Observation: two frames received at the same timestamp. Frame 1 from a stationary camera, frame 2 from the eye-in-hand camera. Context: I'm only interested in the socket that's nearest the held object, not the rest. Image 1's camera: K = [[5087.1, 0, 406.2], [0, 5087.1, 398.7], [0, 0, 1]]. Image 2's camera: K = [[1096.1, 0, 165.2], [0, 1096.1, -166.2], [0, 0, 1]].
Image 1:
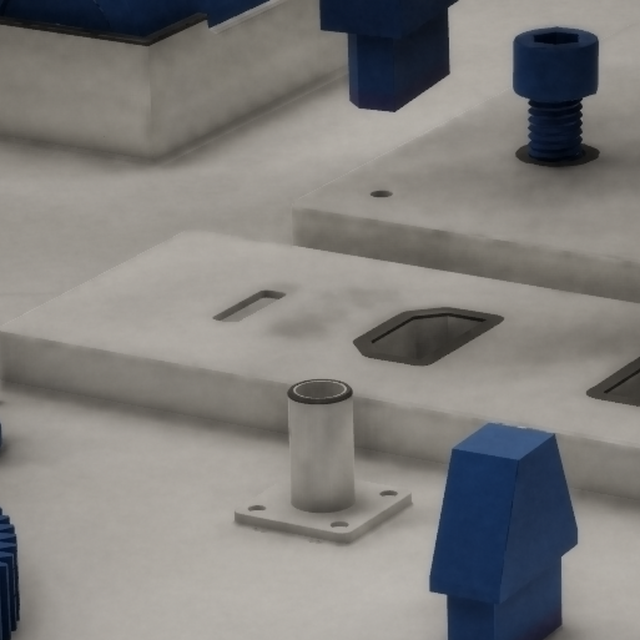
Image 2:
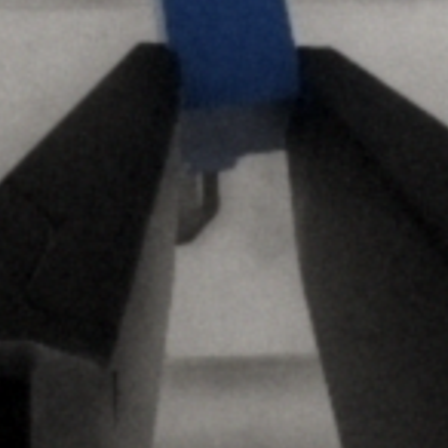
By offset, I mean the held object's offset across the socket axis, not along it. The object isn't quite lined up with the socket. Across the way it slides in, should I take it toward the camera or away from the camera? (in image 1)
toward

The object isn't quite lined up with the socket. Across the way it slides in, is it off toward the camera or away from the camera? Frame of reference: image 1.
away

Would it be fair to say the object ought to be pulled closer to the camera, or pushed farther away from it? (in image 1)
pulled

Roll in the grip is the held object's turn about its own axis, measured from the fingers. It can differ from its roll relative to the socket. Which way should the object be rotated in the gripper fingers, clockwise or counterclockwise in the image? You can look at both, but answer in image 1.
Clockwise

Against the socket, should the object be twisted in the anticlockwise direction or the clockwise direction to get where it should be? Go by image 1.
clockwise

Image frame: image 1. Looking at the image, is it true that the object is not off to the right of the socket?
Yes

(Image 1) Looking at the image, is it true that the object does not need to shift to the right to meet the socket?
No
